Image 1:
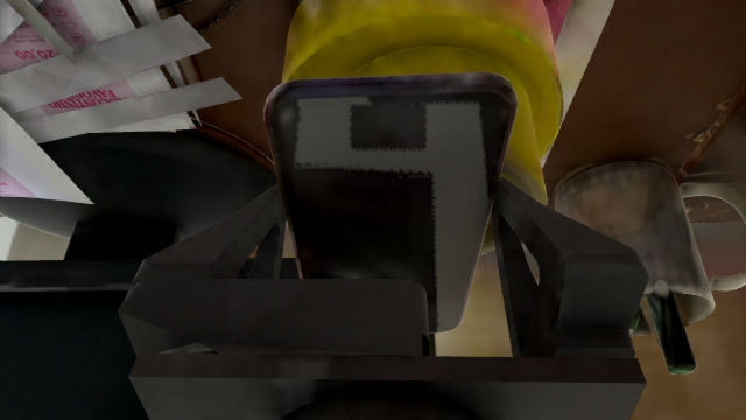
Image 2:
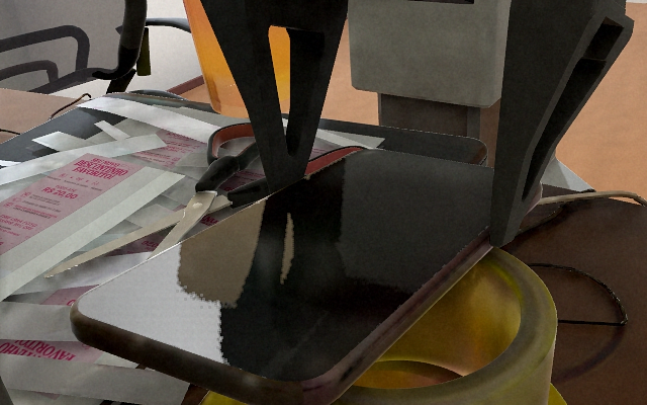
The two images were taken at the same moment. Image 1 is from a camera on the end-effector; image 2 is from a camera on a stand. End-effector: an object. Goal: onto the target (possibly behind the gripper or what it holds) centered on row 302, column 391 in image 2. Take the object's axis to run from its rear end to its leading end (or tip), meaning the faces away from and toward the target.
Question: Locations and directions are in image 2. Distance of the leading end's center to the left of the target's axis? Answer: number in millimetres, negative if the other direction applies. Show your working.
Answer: Leading end at [348, 252], target at [391, 302]
Gap along the axis ≈ 10.1 mm
Pushed straight on, it lands at [350, 279]
Its miss has a component of 40.0 px to the left
Scale that way ≈ 3.24 px/mm
Offset = 40.0 / 3.24 = 12.3 mm
Answer: 12.3
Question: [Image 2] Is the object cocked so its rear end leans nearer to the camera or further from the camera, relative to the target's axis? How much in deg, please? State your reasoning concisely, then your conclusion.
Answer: If it were straight, the object would be seen about 58° from end-on
It's seen about 64° from end-on
Its rear end leans 64 - 58 = 6° further from the camera, so its leading end points nearer to the camera
Answer: further, 6°
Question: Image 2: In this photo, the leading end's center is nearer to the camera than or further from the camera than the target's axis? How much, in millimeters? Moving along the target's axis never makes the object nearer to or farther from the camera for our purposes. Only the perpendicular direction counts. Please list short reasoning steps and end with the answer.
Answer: Image 2: leading end at [348, 252], target at [391, 302]
Image 1: leading end at [388, 229], target at [430, 215]
Let g be the gap along the axis, d the offset away from image 2's camera, and s the offset to the right in image 2
s ≈ -12.3 mm
In image 2 it looks 15.8 mm out along the axis: 0.81 g + 0.59 d + 0.02 s = 15.8
In image 1 it looks 5.3 mm out along the axis: 0.86 g - 0.46 d - 0.22 s = 5.3
Solving: g = 10.1 mm, d = 13.3 mm
Answer: further, 13.3 mm
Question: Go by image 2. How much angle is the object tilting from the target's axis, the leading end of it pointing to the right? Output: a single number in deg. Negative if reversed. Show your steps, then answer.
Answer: Leading end at [348, 252]
10 mm back along its center line: [348, 223]
If it were straight, that would be at [346, 224]
The difference has a component of 2.2 px to the right
At about 3.27 px/mm, that's 2.2 / 3.27 = 0.7 mm
Its rear end leans asin(0.7 / 10) = 4° that way, so its leading end points to the left
Answer: -4
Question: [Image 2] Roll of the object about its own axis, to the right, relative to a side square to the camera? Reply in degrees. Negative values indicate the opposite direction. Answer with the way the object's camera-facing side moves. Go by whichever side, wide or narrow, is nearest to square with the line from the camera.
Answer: -30
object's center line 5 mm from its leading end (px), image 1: [388, 239]
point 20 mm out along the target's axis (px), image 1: [431, 258]
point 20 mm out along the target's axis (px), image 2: [389, 246]
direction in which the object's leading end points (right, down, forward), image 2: [0.00, 0.93, 0.37]
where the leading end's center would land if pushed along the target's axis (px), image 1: [388, 208]
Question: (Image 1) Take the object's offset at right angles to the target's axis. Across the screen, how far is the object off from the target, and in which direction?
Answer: 17.2 mm to the left
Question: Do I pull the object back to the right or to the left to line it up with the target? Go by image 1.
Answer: right
